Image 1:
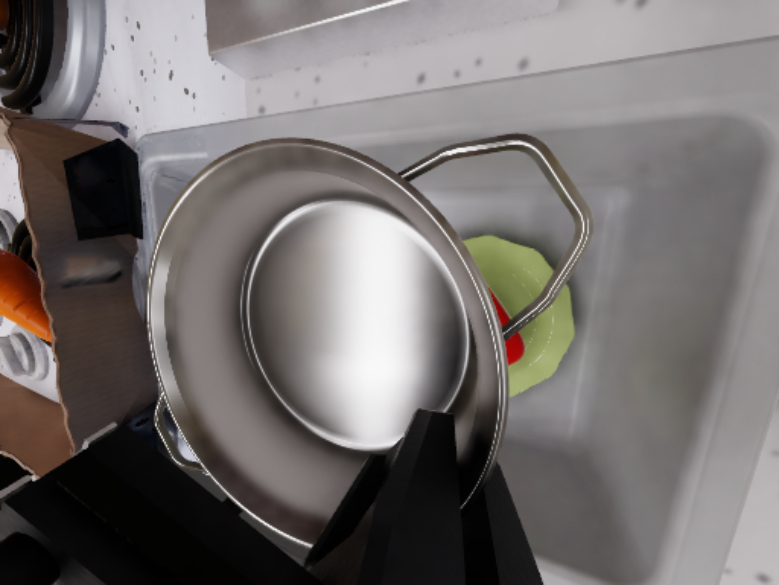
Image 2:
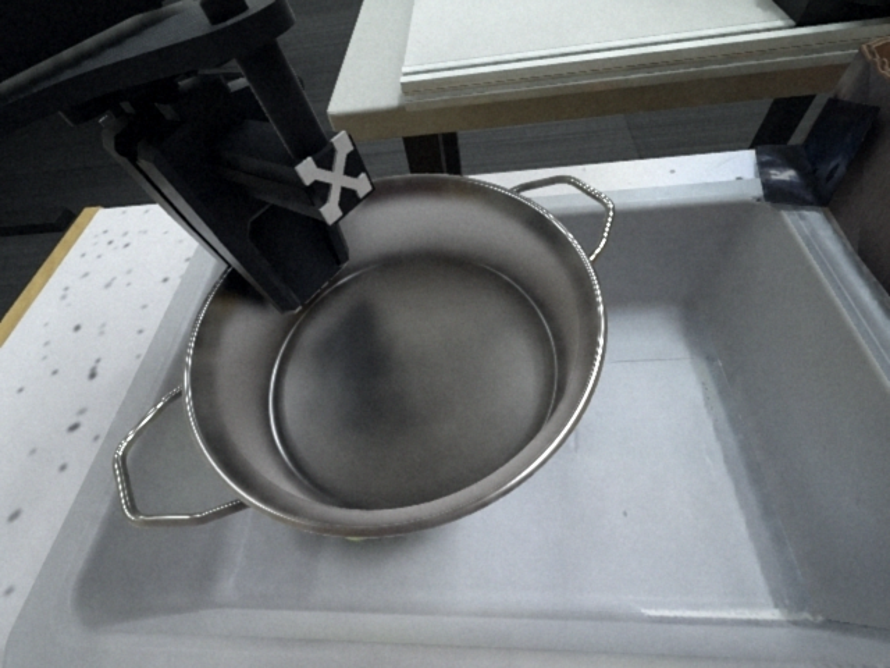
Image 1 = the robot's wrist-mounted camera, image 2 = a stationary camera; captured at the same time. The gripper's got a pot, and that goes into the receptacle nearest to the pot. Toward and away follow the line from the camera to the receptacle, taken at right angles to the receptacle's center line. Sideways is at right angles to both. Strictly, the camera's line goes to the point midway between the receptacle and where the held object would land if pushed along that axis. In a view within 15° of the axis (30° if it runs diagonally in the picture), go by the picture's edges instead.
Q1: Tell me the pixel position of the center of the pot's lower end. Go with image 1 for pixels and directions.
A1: (343, 330)
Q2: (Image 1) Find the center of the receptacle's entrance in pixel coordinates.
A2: (340, 334)
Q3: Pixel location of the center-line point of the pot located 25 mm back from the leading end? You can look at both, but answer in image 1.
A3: (289, 360)
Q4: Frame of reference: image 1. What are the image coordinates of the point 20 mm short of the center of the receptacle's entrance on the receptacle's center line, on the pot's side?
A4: (313, 350)
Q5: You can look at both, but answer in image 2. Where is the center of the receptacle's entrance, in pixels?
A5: (481, 371)
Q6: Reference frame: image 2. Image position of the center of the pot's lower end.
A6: (411, 365)
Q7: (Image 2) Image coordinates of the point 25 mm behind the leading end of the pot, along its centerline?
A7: (390, 313)
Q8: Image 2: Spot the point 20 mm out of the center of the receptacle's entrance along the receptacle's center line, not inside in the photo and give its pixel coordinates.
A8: (478, 340)
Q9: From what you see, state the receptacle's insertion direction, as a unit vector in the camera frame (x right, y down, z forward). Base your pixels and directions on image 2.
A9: [0.13, 0.55, 0.83]
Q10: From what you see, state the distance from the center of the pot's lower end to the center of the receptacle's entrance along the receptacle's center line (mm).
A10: 29.6 mm
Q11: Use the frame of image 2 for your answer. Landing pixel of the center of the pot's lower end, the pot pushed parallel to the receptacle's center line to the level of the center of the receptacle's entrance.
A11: (427, 407)
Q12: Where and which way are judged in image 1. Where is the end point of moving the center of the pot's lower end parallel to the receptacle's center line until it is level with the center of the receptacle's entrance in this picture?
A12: (379, 310)
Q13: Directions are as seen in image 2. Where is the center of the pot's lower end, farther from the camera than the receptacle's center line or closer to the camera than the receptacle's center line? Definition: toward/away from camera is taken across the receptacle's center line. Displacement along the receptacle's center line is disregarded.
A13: closer
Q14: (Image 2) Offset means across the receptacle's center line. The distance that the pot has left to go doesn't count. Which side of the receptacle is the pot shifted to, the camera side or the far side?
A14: The camera side, 8.8 mm.
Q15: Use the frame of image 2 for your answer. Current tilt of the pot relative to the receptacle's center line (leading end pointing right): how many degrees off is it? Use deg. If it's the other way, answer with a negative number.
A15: 0
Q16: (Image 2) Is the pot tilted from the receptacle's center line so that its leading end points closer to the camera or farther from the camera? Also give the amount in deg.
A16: 0°
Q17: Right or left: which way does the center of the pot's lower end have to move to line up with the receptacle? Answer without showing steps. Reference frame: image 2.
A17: right
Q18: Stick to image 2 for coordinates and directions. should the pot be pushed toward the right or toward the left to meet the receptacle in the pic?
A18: toward the right
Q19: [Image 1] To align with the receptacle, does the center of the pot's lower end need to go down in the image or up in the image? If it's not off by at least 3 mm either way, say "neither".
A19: neither
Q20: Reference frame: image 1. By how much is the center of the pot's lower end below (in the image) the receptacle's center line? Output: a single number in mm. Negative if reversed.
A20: -0.7
